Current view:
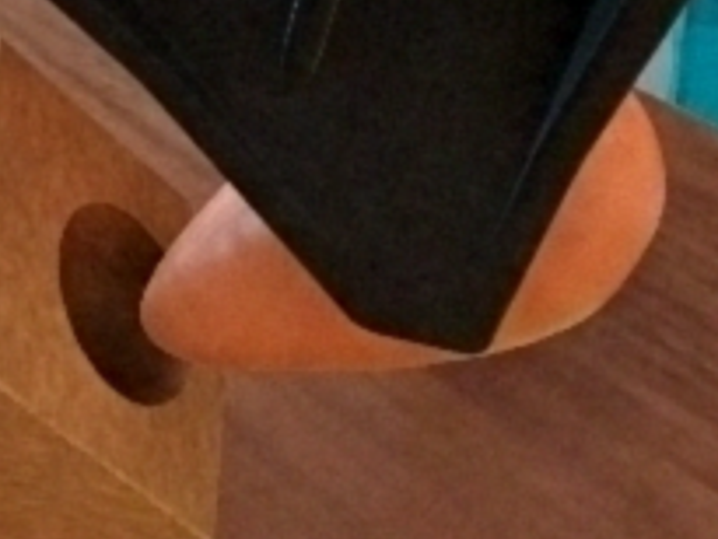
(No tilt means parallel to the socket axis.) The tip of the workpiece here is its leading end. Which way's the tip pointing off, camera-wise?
Away from the camera.
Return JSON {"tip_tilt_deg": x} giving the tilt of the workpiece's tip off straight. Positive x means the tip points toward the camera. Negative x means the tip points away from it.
{"tip_tilt_deg": -2}
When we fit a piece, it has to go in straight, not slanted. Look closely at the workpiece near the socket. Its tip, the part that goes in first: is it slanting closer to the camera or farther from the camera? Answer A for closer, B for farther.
B
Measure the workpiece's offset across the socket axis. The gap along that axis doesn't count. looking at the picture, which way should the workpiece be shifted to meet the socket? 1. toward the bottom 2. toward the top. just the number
2
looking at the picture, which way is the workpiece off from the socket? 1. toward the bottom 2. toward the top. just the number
1
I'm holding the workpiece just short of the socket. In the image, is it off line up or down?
down
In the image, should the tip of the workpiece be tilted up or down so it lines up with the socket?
up
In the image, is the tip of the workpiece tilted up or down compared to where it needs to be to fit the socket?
down
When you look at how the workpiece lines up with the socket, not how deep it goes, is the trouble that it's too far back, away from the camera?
Yes
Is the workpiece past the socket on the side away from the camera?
Yes
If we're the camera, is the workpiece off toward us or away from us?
away from us
